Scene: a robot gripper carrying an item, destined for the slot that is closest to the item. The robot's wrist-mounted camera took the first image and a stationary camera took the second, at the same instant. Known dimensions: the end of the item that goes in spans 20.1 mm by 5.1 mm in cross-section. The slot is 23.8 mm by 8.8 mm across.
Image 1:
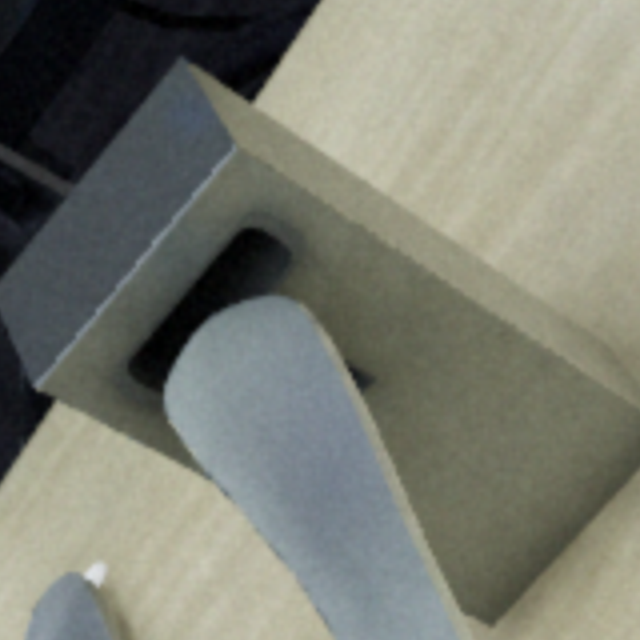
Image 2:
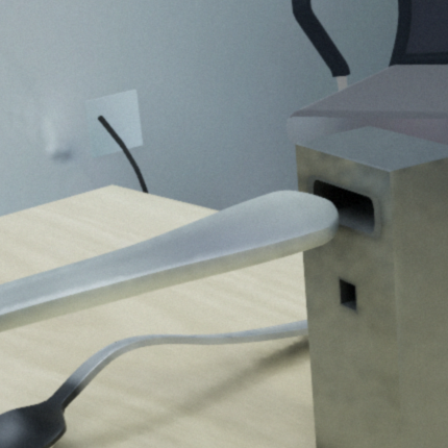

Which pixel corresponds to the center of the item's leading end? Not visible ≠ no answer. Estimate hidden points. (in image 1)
(217, 324)

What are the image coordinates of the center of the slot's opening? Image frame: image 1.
(210, 313)

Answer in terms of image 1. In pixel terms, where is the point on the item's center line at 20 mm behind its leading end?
(277, 427)

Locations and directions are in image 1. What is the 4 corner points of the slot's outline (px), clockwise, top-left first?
(247, 219), (302, 254), (175, 403), (119, 372)

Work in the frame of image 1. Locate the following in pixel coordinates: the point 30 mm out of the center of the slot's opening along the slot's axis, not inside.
(293, 462)

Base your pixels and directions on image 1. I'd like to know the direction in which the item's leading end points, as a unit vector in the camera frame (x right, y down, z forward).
[-0.41, -0.63, 0.66]

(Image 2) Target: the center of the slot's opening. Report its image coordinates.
(342, 206)

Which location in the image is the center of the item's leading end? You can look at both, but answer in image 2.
(331, 207)

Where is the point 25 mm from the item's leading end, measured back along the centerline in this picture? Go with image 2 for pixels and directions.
(234, 237)

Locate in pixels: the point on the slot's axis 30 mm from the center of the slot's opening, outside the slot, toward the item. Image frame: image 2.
(227, 236)

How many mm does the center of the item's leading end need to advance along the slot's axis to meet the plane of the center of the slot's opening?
3 mm

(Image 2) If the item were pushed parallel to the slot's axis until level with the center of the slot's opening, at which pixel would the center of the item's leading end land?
(343, 204)

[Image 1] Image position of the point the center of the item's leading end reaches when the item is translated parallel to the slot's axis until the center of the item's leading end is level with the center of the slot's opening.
(208, 309)

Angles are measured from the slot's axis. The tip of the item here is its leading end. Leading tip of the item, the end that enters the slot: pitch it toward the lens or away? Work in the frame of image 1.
Away

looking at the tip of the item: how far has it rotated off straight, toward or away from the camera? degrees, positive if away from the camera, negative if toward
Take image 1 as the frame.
-3°

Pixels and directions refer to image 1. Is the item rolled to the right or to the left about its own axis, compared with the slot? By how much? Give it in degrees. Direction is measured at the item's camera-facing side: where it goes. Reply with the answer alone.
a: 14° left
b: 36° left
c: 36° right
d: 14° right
d

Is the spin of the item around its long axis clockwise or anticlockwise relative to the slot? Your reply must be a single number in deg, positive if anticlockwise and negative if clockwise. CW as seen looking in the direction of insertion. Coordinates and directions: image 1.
-14

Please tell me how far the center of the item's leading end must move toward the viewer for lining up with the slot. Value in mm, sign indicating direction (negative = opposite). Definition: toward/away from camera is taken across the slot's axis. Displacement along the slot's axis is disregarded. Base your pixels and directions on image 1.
-1

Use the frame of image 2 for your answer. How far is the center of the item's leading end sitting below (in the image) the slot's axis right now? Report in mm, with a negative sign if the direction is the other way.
0

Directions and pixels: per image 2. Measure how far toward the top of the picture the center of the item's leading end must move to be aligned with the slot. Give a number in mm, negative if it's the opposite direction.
0
